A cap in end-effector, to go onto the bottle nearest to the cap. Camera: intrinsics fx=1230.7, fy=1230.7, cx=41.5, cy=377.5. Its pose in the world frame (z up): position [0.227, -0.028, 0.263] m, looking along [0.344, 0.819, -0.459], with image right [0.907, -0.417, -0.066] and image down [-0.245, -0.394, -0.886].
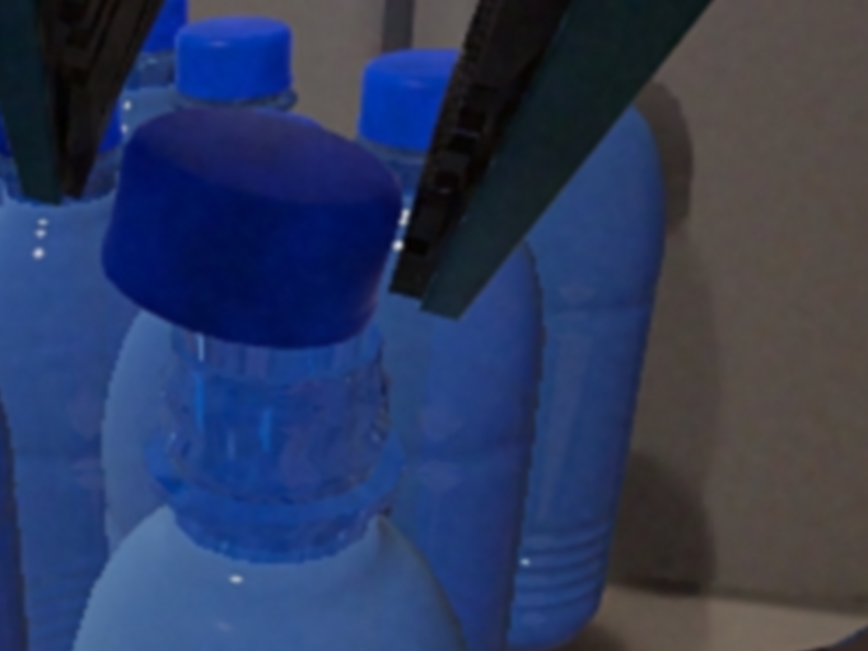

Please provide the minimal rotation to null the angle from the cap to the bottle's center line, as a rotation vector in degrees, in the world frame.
[-9, -9, 0]
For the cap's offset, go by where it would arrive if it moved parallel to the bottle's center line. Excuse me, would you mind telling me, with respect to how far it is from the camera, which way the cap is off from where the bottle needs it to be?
Too near the camera
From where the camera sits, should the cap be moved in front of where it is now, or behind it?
behind
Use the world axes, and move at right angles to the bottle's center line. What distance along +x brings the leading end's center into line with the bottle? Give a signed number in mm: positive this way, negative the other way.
8.8
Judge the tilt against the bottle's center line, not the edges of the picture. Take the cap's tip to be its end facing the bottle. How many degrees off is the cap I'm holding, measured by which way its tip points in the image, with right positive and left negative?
-13°
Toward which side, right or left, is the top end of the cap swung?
right
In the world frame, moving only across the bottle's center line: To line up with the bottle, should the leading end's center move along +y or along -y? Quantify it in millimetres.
+y, 5.6 mm
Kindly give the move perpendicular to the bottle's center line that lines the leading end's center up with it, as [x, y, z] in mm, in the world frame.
[8.8, 5.6, 0.0]
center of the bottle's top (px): (274, 335)
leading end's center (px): (236, 277)
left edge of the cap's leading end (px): (100, 249)
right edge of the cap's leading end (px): (373, 305)
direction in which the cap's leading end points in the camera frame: [-0.15, 0.84, 0.52]
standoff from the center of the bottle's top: 11.3 mm
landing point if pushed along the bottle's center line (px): (235, 372)
